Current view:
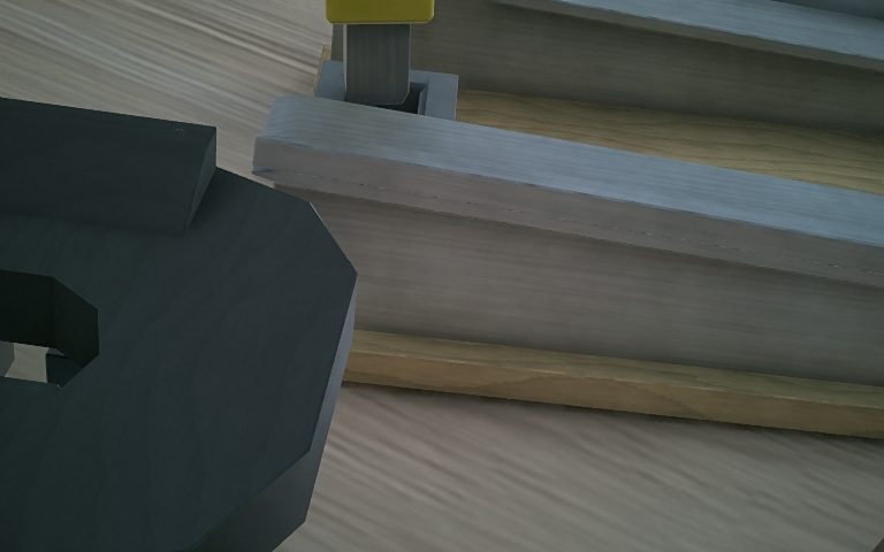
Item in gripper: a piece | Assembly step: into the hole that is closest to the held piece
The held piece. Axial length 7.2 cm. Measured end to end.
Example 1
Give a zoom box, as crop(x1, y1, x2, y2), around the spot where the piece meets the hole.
crop(230, 0, 430, 200)
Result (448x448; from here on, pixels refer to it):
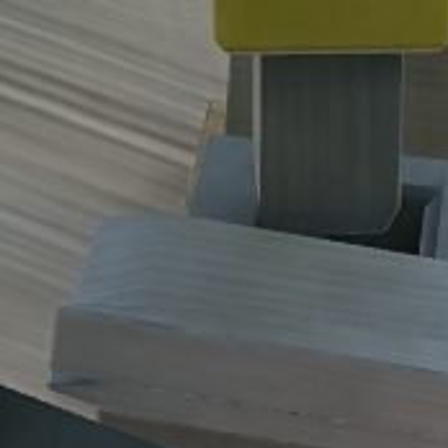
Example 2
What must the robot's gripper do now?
Swing the piece's top 4° to the right, pivoting on its lower end. Turn it 9° clockwise, as seen from its top. Shift the piece 2.0 mm to the right and 1.9 mm away from the viewer. Then guide it straight in.
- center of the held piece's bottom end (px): [325, 212]
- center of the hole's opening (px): [347, 218]
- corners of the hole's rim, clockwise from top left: [271, 171], [437, 189], [427, 266], [254, 247]
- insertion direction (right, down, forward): [-0.10, 0.83, 0.55]
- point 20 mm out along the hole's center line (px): [366, 7]
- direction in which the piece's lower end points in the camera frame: [-0.03, 0.84, 0.54]
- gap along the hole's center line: 1.4 mm
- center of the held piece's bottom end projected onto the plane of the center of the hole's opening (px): [324, 226]
